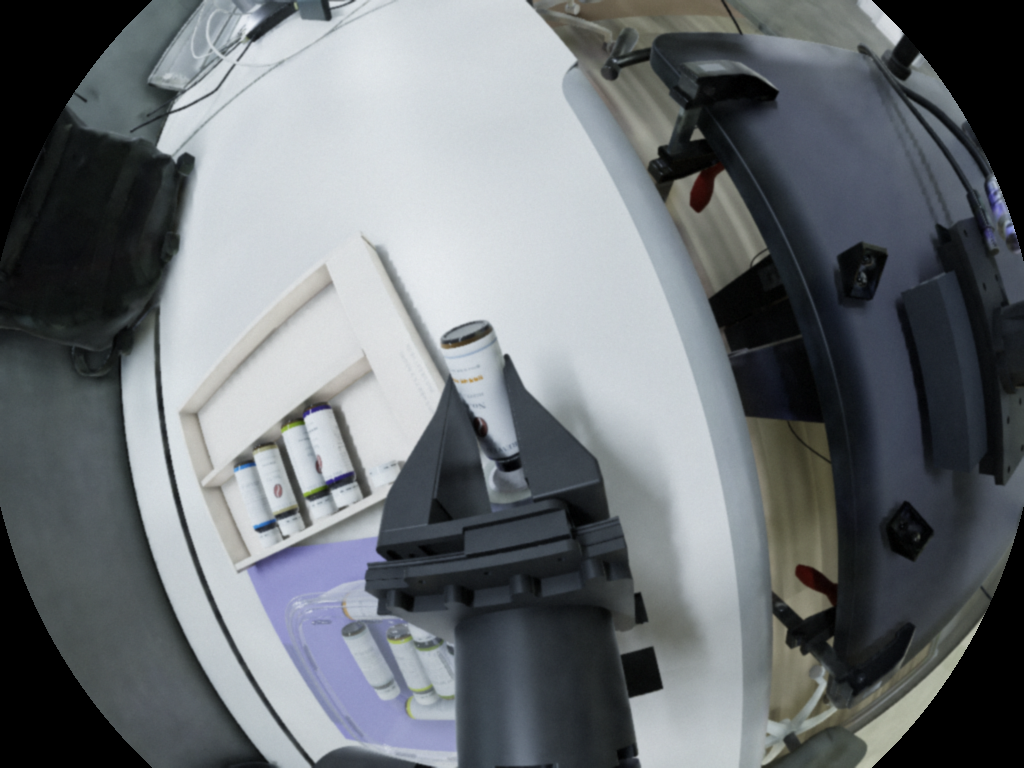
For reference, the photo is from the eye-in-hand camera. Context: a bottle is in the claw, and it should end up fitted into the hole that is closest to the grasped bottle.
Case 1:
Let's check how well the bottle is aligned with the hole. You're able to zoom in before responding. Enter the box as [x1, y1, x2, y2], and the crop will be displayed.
[360, 290, 650, 580]
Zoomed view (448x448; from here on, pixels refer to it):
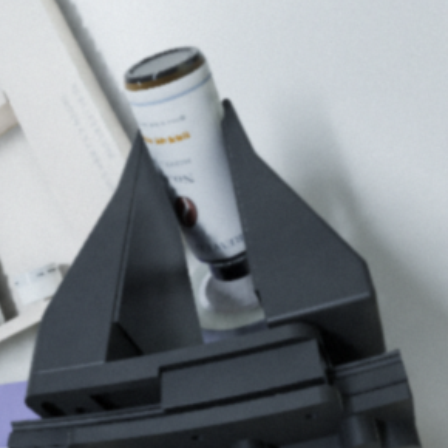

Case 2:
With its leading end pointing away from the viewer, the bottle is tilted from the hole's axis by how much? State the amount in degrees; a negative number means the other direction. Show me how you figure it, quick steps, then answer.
If it were straight, the bottle would be seen about 57° from end-on
It's seen about 54° from end-on
Its rear end leans 57 - 54 = 3° toward the viewer, so its leading end points away from the viewer
Final answer: 3

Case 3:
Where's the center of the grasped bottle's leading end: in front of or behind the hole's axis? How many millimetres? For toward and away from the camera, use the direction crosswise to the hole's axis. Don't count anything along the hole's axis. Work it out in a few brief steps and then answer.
Leading end at x=235, y=262, hole at x=244, y=277
Gap along the axis ≈ 10.1 mm
Pushed straight in, it lands at x=247, y=285
Its miss has a component of 8.1 px toward the viewer
Scale that way ≈ 1.71 px/mm
Offset = 8.1 / 1.71 = 4.7 mm
Final answer: in front, 4.7 mm

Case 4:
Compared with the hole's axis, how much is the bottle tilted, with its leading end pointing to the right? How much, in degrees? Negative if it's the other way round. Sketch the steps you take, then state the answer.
Leading end at x=235, y=262
50 mm back along its center line: x=184, y=126
If it were straight, that would be at x=166, y=131
The difference has a component of 18.5 px to the right
At about 3.53 px/mm, that's 18.5 / 3.53 = 5.2 mm
Its rear end leans asin(5.2 / 50) = 6° that way, so its leading end points to the left
Final answer: -6

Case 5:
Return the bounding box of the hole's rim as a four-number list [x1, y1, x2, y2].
[205, 249, 285, 308]

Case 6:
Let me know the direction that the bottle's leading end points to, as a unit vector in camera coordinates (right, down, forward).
[0.29, 0.86, 0.41]

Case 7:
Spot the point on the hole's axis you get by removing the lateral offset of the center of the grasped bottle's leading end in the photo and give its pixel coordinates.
x=232, y=255

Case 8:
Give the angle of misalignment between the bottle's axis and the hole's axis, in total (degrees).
7°
